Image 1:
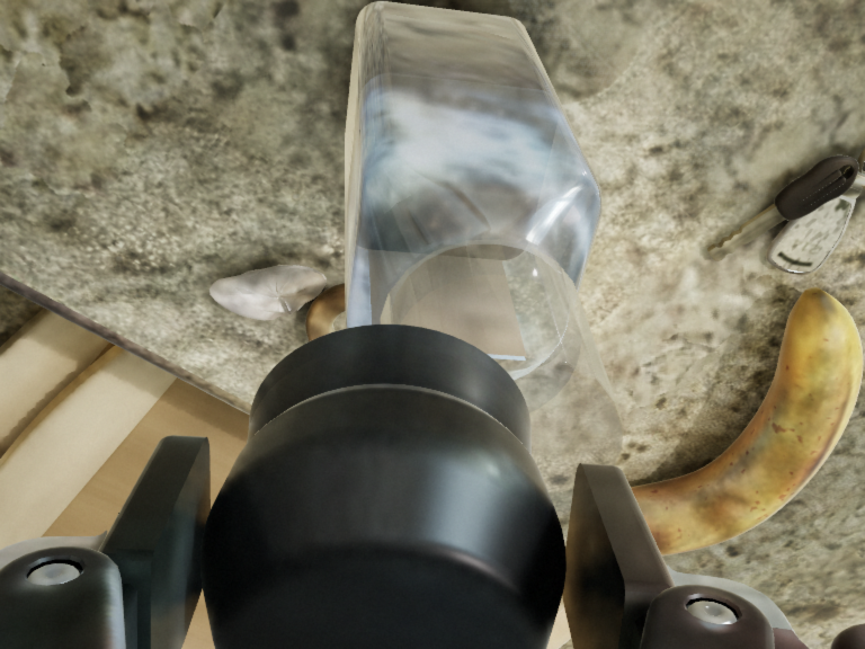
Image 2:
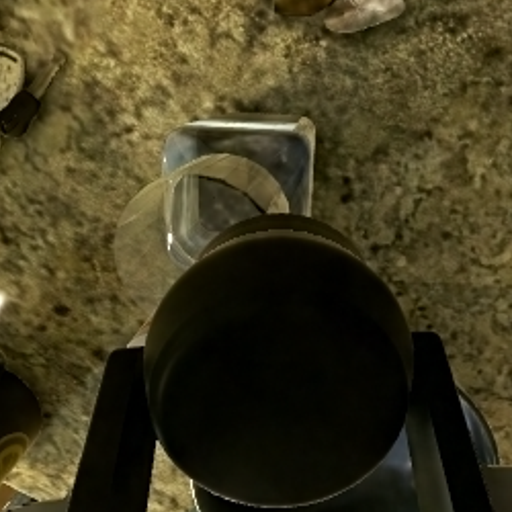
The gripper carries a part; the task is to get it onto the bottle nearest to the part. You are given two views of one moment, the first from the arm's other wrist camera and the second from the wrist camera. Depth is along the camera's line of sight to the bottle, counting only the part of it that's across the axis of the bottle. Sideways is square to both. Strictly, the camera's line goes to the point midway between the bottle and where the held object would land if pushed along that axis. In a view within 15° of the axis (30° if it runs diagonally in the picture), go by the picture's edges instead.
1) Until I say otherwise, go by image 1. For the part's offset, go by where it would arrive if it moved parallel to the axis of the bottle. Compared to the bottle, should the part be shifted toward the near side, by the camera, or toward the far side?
Toward the far side, 14.2 mm.

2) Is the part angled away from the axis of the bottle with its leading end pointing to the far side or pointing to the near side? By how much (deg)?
1 deg to the far side
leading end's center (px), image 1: (390, 436)
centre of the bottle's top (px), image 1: (506, 455)
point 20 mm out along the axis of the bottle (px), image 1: (524, 540)
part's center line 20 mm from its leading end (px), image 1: (386, 526)
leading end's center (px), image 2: (281, 303)
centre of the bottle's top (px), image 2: (196, 259)
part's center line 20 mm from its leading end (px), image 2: (280, 344)
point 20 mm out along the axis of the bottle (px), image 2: (173, 290)
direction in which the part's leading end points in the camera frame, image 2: [-0.05, -0.32, 0.95]
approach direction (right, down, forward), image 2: [0.03, -0.31, 0.95]
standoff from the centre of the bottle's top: 5.7 mm
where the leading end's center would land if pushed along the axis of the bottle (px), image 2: (283, 294)
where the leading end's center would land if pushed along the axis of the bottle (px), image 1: (389, 413)
